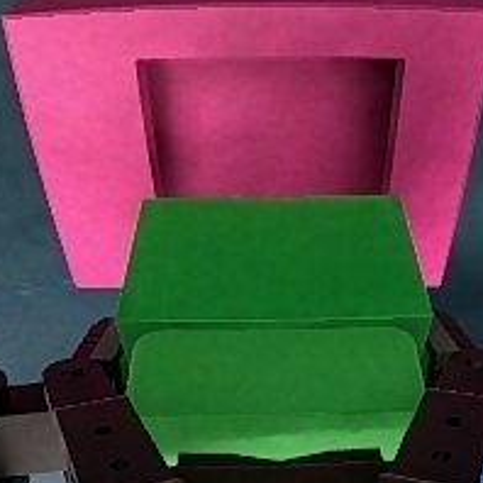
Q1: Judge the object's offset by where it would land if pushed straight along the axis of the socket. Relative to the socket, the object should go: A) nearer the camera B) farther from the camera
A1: A
